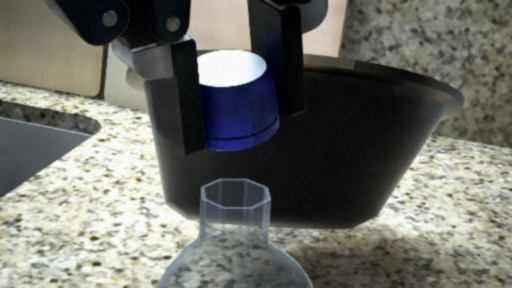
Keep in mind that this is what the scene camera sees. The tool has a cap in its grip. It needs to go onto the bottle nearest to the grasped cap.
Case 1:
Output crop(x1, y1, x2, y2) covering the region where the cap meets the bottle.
crop(100, 8, 380, 288)
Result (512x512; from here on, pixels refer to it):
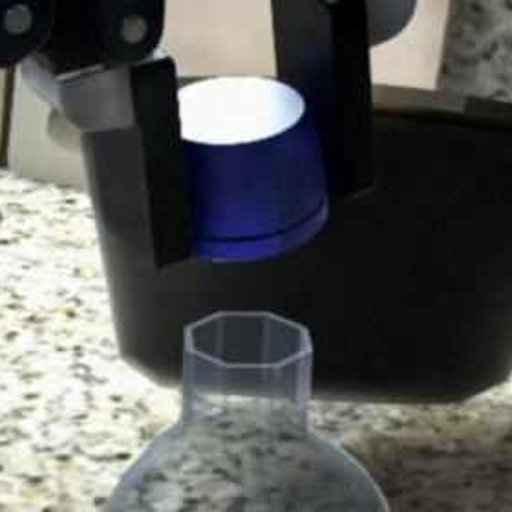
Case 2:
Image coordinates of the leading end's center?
(239, 217)
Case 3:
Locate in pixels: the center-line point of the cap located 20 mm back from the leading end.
(232, 116)
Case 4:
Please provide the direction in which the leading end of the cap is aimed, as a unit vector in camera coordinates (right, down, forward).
[0.04, 0.85, 0.53]
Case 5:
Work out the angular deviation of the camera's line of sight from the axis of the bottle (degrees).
64°
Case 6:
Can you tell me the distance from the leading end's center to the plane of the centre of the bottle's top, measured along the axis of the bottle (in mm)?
31.0 mm
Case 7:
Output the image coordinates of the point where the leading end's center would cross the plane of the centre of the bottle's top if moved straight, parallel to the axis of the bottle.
(232, 373)
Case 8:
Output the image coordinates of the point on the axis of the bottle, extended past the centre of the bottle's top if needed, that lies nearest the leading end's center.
(254, 188)
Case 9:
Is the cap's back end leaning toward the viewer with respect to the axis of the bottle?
Yes
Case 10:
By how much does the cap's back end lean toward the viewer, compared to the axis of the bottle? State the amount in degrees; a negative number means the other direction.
9
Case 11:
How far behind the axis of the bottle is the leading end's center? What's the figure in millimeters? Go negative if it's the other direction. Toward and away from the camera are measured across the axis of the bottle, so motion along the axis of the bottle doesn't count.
-15.0
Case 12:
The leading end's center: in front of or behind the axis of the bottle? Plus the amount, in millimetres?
In front, 15.0 mm
